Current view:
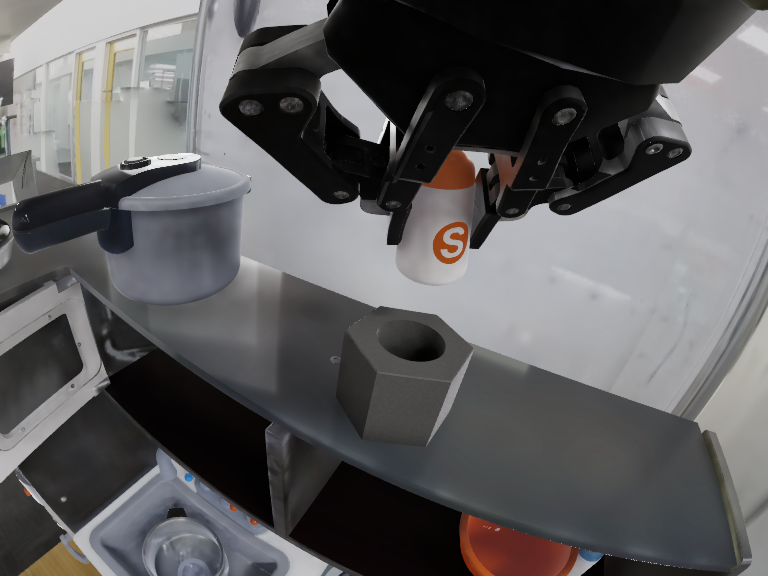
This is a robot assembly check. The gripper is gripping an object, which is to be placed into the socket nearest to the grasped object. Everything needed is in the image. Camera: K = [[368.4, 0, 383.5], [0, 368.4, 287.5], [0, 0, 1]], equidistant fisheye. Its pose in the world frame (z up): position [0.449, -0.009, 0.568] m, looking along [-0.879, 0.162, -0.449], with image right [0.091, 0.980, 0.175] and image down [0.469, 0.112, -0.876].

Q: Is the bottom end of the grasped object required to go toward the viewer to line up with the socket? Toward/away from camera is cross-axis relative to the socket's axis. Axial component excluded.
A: yes
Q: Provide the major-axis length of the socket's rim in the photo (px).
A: 71 px
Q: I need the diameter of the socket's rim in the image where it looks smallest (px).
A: 39 px
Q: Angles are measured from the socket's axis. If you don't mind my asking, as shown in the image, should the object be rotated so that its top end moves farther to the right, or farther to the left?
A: Its top end should move 6° farther to the right.
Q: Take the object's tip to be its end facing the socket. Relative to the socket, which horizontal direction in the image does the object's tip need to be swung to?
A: Left
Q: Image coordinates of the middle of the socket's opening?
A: (411, 339)
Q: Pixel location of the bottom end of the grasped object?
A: (430, 267)
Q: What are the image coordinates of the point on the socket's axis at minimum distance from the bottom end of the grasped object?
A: (428, 273)
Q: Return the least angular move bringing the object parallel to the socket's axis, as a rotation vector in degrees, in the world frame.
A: [-9, -9, 0]
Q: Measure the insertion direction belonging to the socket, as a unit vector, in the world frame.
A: [0.00, 0.00, -1.00]
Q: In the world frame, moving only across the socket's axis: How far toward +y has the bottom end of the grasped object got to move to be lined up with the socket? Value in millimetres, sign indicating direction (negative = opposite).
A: -2.7
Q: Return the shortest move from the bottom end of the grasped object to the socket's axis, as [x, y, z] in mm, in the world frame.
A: [8.0, -2.7, 0.0]
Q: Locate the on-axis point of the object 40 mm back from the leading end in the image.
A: (439, 190)
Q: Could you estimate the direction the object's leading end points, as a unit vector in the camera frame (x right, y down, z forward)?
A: [-0.03, 0.79, 0.61]
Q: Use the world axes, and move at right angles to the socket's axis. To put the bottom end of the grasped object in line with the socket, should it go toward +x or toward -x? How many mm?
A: +x, 8.0 mm
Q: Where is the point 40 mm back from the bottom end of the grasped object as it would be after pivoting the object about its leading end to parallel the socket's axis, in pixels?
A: (449, 187)
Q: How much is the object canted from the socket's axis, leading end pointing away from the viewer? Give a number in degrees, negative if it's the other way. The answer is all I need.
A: +12
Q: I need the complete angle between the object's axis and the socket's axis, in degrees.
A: 13°
